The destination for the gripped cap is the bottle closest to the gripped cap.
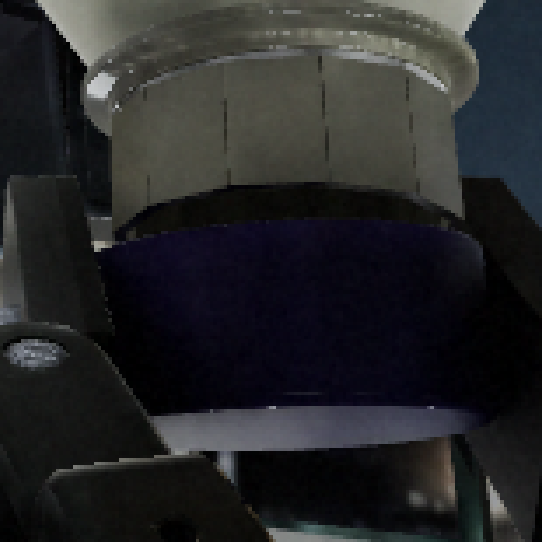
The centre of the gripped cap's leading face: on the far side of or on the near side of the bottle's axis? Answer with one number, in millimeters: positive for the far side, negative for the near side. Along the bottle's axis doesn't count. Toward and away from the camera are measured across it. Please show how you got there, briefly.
Leading end at (268, 261), bottle at (285, 241)
Gap along the axis ≈ 2.3 mm
Pushed straight on, it lands at (267, 240)
Its miss has a component of 1.4 px to the near side
Scale that way ≈ 3.01 px/mm
Offset = 1.4 / 3.01 = 0.5 mm
Final answer: -0.5

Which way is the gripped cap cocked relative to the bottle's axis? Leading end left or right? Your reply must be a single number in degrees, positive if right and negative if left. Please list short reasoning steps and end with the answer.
Leading end at (268, 261)
10 mm back along its center line: (276, 360)
If it were straight, that would be at (274, 358)
The difference has a component of 2.2 px right
At about 10.33 px/mm, that's 2.2 / 10.33 = 0.2 mm
Its back end leans asin(0.2 / 10) = 1° that way, so its leading end points left
Final answer: -1

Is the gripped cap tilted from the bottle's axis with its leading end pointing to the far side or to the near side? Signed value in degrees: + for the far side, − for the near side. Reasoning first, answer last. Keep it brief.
Leading end at (268, 261)
10 mm back along its center line: (276, 360)
If it were straight, that would be at (274, 358)
The difference has a component of 2.2 px to the far side
At about 2.42 px/mm, that's 2.2 / 2.42 = 0.9 mm
Its back end leans asin(0.9 / 10) = 5° that way, so its leading end points to the near side
Final answer: -5

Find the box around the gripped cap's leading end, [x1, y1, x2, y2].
[69, 212, 481, 300]

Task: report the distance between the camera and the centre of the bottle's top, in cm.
16.2 cm

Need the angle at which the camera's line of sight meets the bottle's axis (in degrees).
72
